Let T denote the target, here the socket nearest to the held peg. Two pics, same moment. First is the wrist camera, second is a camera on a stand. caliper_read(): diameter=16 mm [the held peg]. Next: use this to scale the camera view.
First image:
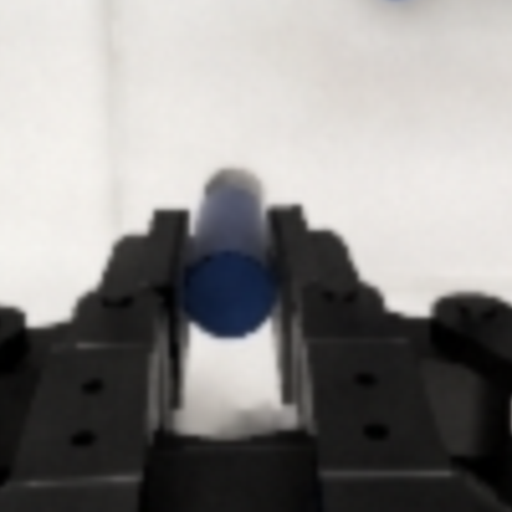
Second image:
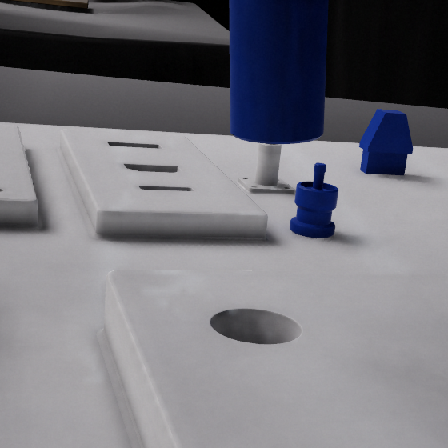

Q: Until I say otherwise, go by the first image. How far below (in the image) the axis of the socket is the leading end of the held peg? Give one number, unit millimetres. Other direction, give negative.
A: 0.0

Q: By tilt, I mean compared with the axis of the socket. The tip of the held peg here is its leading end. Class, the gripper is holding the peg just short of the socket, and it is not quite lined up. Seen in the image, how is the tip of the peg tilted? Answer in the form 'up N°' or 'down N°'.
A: up 5.8°

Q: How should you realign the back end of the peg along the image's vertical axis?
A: Tilt it up

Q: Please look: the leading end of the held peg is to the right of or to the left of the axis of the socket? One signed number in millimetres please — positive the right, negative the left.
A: -0.4
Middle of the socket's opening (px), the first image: (234, 197)
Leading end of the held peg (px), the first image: (230, 219)
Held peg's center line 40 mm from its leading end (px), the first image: (229, 278)
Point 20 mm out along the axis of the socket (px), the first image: (233, 208)
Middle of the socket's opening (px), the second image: (256, 325)
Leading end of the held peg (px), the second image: (276, 134)
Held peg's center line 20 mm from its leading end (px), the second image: (278, 11)
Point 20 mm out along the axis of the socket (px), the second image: (267, 221)
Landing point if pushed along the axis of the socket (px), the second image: (255, 324)
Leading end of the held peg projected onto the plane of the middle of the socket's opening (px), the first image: (232, 197)

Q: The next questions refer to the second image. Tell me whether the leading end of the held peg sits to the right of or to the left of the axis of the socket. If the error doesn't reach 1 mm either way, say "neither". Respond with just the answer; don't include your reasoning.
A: neither
